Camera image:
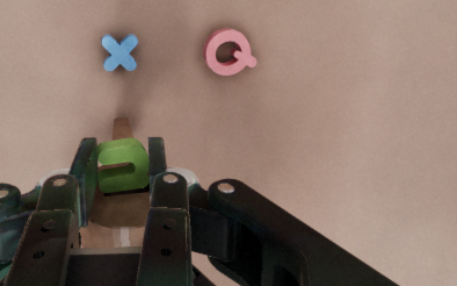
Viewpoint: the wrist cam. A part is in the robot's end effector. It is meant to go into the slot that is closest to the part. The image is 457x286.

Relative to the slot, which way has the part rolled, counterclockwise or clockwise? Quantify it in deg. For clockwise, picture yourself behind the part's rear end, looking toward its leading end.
Counterclockwise, 8°
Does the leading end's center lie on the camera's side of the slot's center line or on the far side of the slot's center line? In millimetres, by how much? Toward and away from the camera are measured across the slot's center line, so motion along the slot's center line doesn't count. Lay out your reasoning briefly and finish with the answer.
Leading end at (125, 186), slot at (128, 188)
Gap along the axis ≈ 2.4 mm
Pushed straight in, it lands at (125, 190)
Its miss has a component of 2.2 px towards the camera
Scale that way ≈ 1.28 px/mm
Offset = 2.2 / 1.28 = 1.7 mm
Answer: Camera's side, 1.7 mm
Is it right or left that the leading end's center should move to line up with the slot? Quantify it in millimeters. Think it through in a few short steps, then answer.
Leading end at (125, 186), slot at (128, 188)
Gap along the axis ≈ 2.4 mm
Pushed straight in, it lands at (125, 190)
Its miss has a component of 3.1 px left
Scale that way ≈ 2.03 px/mm
Offset = 3.1 / 2.03 = 1.5 mm
Answer: Right, 1.5 mm
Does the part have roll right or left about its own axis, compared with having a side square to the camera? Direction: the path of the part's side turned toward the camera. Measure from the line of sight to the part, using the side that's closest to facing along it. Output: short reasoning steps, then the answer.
Across its leading end, its midline runs from (103, 190) to (146, 182)
Square to the camera, that would run from (103, 188) to (146, 183)
So it's rolled about 8° right
Answer: Right
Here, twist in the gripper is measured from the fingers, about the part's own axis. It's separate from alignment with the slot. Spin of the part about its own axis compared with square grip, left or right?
Right
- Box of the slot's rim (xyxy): [102, 180, 155, 196]
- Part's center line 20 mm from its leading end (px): (121, 149)
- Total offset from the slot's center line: 2.3 mm
